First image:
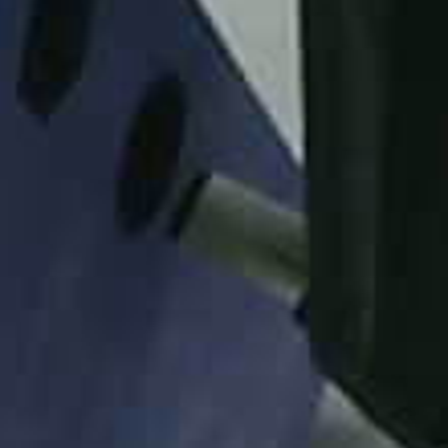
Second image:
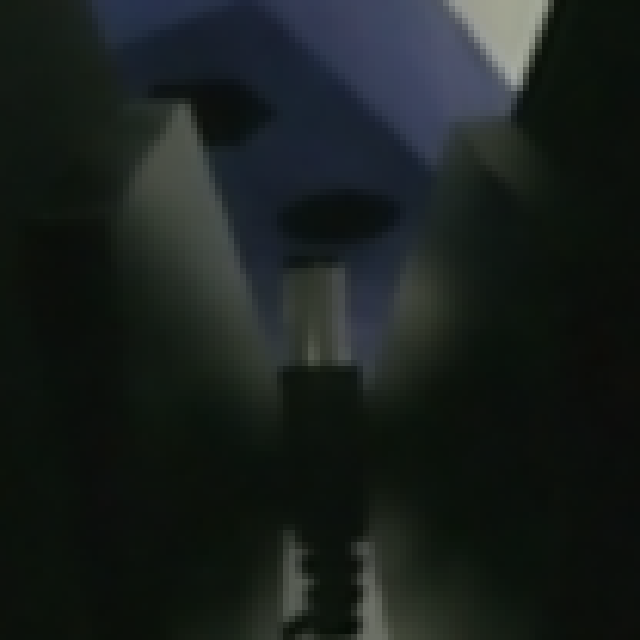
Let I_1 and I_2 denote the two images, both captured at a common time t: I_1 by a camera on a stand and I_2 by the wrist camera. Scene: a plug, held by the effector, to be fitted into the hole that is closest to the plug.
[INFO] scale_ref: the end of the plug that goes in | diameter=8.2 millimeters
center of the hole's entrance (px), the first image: x=152, y=153
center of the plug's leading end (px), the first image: x=183, y=201
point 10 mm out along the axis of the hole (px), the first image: x=287, y=190
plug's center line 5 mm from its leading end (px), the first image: x=248, y=234
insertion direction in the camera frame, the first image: [-0.88, -0.24, 0.41]
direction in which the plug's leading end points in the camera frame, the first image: [-0.88, -0.45, 0.18]
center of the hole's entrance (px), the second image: x=339, y=218
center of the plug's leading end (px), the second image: x=311, y=257
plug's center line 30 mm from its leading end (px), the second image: x=332, y=575
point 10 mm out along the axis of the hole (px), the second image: x=347, y=319
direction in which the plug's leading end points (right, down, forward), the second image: [-0.06, -1.00, -0.02]
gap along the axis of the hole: 3.5 mm
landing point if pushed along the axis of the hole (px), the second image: x=309, y=223
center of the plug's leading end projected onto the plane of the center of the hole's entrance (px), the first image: x=136, y=188
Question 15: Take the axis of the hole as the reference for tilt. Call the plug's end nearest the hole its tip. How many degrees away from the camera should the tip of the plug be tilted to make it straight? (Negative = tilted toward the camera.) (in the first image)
14°
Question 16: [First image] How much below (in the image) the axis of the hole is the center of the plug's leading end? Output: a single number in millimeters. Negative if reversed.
2.6
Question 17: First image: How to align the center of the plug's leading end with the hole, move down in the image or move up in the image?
up
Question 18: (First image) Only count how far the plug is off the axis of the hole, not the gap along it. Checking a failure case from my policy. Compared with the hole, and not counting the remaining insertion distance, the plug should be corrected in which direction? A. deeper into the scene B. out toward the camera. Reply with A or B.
A
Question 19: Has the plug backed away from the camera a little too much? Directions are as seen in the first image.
No
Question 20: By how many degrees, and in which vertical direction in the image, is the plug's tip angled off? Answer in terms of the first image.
12° up
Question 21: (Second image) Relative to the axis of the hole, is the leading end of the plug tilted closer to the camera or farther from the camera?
closer
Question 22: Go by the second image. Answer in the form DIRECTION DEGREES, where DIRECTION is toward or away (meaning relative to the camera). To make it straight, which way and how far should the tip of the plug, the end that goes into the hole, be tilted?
away 18
